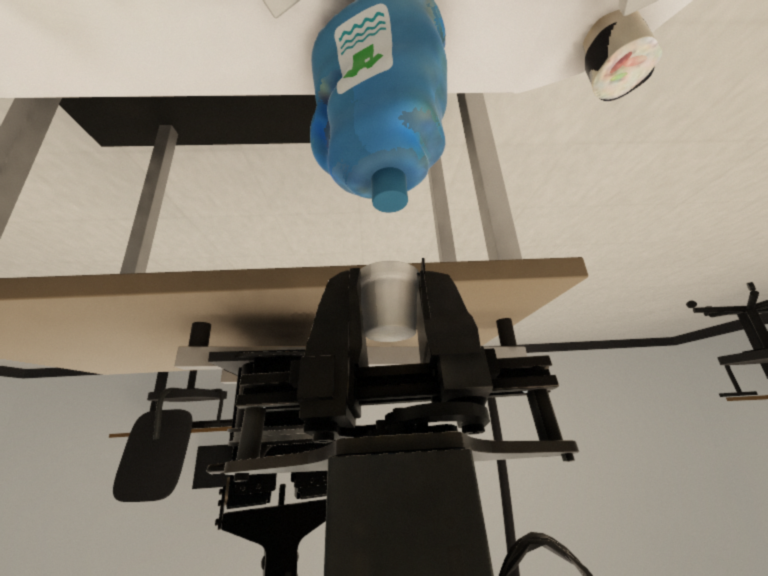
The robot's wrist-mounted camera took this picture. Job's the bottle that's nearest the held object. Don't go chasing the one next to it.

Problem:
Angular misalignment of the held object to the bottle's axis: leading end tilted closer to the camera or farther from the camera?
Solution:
Farther

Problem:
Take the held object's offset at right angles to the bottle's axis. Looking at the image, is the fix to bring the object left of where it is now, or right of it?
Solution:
The fix is to bring it right.

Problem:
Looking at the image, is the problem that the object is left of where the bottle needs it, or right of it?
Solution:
It's left of it.

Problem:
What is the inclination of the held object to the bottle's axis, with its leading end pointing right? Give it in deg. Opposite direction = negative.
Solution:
1
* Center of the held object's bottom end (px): [387, 276]
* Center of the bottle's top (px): [390, 202]
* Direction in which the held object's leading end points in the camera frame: [-0.04, -0.90, 0.44]
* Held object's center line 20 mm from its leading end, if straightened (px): [390, 325]
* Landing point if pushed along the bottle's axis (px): [383, 205]
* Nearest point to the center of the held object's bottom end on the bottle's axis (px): [395, 274]
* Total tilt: 5°
